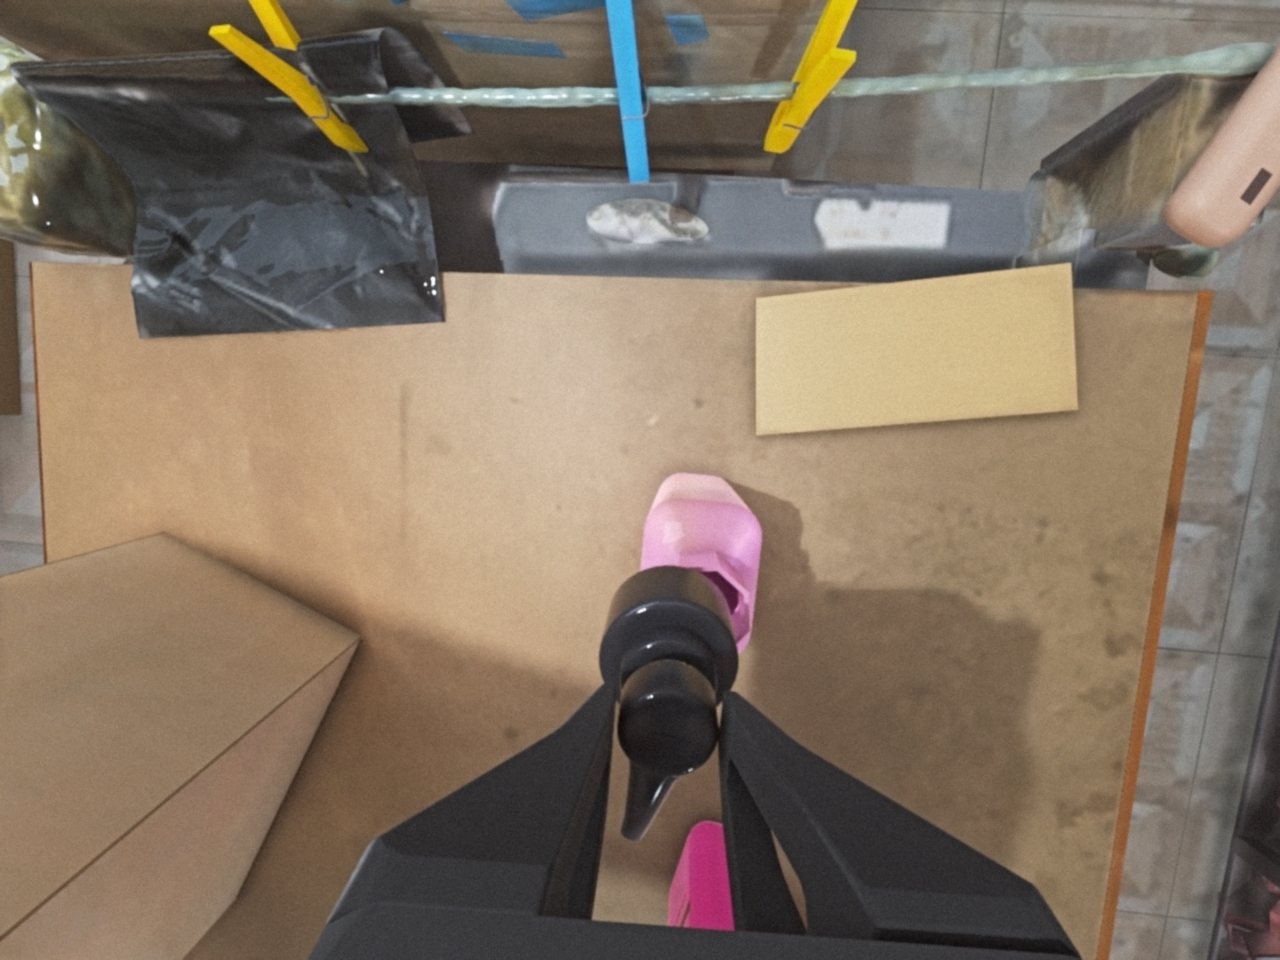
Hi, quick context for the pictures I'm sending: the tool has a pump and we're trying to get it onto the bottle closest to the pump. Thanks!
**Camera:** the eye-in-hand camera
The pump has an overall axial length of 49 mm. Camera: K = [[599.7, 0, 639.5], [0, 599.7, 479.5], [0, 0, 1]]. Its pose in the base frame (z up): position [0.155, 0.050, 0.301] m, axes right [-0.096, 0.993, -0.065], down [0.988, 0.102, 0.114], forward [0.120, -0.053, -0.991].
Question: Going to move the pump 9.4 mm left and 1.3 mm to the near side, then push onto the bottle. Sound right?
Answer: Not yet. That move goes the wrong way. Tilt the pump's back end 7 degrees to the near side, pivoting on its leading end. Move the pump 9.4 mm right and 1.3 mm to the near side. Then slide it straight on.

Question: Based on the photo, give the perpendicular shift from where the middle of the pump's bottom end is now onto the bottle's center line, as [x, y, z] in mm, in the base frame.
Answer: [-2.5, 9.2, 0.0]

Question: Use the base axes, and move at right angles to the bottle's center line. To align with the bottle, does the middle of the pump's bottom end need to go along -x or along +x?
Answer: -x

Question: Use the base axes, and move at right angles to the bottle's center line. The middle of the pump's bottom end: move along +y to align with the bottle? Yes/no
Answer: yes
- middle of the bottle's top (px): [701, 613]
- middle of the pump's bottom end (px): [668, 623]
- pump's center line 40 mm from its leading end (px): [667, 709]
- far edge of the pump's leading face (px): [670, 678]
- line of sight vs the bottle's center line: 19 degrees
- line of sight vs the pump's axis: 27 degrees
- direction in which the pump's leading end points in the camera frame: [0.05, -0.24, 0.97]
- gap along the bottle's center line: 4.2 mm
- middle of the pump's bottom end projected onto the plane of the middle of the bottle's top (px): [668, 618]
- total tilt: 7 degrees
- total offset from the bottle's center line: 9.5 mm
